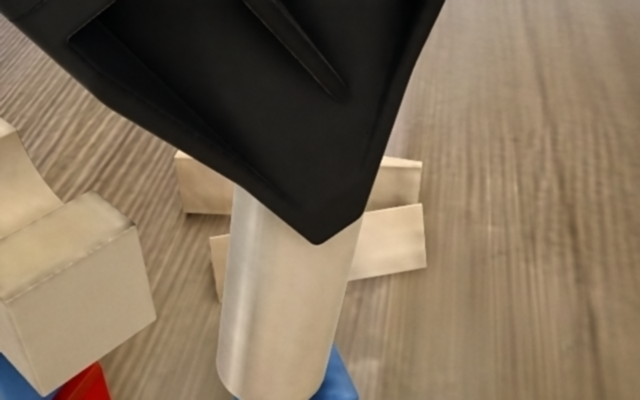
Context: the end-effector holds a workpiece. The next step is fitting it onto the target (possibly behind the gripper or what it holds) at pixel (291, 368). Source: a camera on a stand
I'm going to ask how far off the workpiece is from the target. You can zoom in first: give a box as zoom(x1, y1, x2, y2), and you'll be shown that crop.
zoom(80, 130, 350, 400)
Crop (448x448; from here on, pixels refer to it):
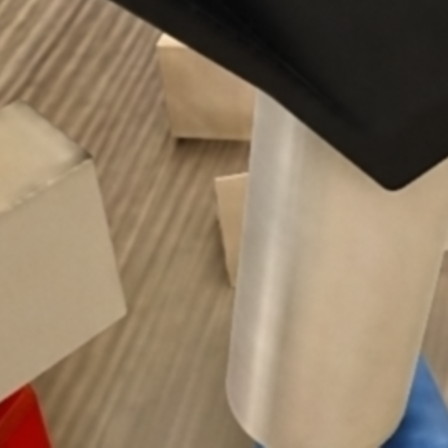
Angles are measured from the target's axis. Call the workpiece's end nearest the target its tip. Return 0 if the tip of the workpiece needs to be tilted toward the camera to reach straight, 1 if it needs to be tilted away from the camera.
1
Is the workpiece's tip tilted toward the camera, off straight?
Yes.
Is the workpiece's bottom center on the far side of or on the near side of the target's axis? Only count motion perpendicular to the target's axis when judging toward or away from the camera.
Near side
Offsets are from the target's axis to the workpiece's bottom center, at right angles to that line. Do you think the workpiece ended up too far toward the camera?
Yes
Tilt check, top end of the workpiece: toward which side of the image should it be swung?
Left
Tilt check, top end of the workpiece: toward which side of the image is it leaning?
Right
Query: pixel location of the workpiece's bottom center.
[317, 387]
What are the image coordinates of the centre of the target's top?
[350, 395]
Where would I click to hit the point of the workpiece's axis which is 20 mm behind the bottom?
[332, 302]
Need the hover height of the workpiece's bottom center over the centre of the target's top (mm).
4.1
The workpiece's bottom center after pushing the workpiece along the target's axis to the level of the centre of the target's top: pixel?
[318, 403]
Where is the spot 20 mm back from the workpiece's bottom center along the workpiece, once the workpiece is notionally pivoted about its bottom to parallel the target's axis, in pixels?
[311, 305]
